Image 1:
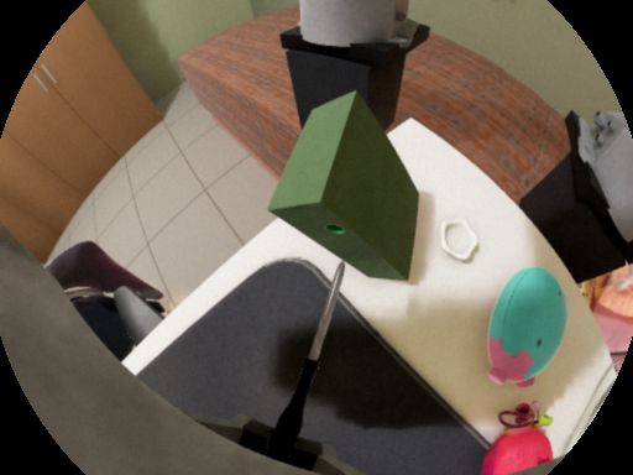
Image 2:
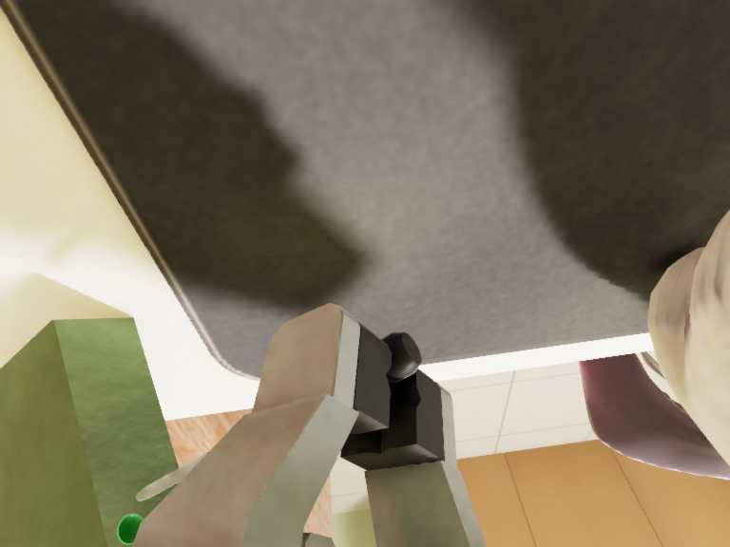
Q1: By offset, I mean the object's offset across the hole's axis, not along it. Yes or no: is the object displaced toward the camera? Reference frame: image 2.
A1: Yes

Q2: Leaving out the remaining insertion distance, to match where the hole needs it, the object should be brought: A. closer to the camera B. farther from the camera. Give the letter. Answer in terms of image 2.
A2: B

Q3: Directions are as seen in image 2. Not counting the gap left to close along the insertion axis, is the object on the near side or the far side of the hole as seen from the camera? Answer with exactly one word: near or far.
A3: near

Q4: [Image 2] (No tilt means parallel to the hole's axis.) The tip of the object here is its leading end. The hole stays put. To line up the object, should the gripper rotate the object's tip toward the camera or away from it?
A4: Rotate the tip 2° away from the camera.

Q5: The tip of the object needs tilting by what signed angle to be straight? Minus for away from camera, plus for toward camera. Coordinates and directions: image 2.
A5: -2°

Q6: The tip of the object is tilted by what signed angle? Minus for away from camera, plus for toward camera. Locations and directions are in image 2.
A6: +2°

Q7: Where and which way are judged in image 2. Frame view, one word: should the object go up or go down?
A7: down
